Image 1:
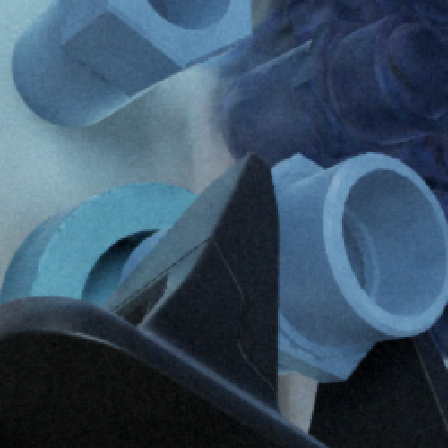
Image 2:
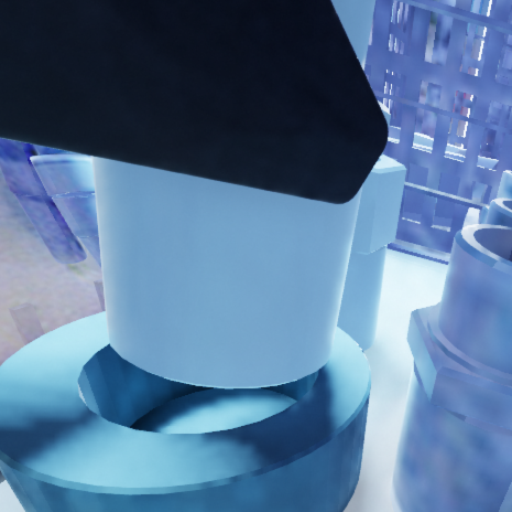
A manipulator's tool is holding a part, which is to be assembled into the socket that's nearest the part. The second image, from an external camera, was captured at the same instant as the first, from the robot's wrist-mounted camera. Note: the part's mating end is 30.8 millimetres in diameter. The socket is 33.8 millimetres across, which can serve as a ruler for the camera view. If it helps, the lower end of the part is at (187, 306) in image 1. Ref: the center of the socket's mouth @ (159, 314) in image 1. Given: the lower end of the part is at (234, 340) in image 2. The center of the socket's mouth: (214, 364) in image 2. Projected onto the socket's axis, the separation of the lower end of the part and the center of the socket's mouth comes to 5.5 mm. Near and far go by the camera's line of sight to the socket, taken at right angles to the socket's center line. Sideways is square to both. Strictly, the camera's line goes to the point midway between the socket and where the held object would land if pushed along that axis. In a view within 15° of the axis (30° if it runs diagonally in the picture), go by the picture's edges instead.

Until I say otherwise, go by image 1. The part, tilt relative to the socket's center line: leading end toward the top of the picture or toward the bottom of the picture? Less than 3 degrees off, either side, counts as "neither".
Down
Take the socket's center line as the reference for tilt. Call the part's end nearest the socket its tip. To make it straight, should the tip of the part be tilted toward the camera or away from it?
The tip should be tilted 3° away from the camera.
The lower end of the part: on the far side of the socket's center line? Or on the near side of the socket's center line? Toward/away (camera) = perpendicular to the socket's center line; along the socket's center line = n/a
Far side
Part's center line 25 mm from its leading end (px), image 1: (264, 283)
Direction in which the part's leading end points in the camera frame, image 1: [-0.53, 0.19, 0.83]
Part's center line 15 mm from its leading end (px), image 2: (240, 252)
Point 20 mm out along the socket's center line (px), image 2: (198, 252)
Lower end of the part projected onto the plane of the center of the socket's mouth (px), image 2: (237, 366)
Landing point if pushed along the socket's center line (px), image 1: (174, 307)
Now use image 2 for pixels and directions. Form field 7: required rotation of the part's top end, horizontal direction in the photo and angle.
Left, 8°
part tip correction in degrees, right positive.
8
